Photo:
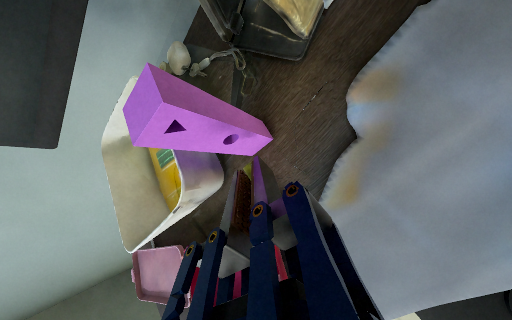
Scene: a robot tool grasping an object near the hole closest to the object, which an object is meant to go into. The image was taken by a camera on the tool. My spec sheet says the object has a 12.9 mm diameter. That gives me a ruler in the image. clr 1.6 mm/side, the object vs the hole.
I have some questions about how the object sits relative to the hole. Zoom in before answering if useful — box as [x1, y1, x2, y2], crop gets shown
[190, 100, 290, 200]
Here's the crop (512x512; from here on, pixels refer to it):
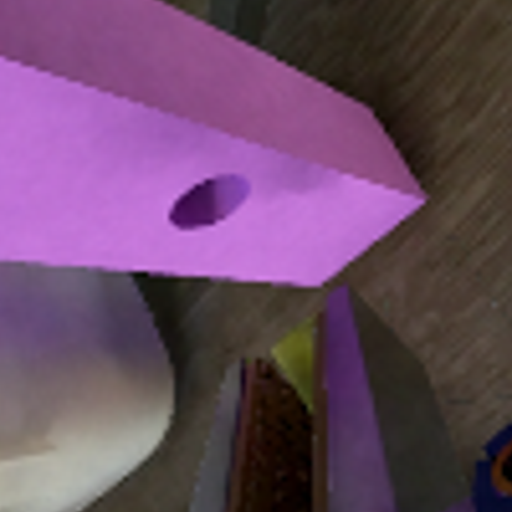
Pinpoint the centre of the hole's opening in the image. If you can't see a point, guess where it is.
[210, 203]
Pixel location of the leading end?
[300, 328]
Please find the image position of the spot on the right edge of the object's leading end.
[331, 307]
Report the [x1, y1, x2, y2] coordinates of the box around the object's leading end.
[268, 307, 331, 348]
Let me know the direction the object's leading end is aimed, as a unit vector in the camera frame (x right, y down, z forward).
[-0.55, -0.82, 0.12]
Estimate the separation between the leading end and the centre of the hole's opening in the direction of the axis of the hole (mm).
29 mm
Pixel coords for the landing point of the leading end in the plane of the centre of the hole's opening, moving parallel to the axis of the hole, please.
[227, 195]
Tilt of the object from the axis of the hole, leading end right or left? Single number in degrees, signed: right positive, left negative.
-5
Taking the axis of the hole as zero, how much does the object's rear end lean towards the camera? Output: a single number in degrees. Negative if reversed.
-10
